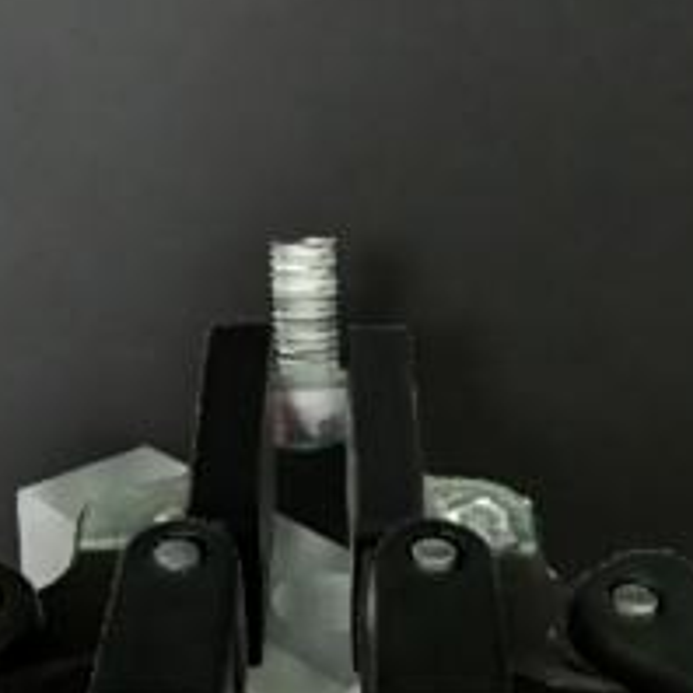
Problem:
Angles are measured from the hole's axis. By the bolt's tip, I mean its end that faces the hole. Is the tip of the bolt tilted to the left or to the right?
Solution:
The tip is tilted to the right.

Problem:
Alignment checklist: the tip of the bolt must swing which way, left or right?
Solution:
left

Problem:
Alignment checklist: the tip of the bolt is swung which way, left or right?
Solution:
right

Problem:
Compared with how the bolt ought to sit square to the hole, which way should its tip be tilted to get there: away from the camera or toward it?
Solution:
Away from the camera

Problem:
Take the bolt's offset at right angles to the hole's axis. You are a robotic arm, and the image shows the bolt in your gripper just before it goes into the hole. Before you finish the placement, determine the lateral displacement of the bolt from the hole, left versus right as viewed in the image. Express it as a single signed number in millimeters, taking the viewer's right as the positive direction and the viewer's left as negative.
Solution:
-3.3 mm

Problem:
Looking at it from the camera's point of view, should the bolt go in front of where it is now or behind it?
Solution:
front
